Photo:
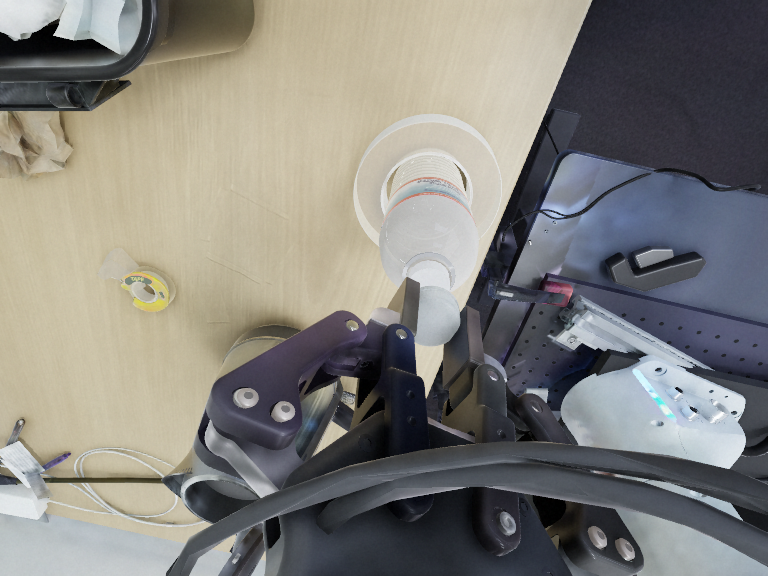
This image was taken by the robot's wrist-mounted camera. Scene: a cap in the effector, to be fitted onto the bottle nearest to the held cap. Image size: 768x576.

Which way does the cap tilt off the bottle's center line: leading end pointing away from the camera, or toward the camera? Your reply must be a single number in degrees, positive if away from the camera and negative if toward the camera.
3
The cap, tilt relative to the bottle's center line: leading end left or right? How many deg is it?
left, 1°
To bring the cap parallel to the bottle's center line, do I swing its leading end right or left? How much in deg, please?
right, 1°
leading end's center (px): [430, 311]
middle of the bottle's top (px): [428, 287]
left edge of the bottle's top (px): [407, 287]
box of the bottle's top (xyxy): [407, 268, 450, 304]
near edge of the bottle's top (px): [428, 268]
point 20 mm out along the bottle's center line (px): [429, 308]
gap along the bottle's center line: 20 mm
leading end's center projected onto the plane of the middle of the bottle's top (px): [429, 290]
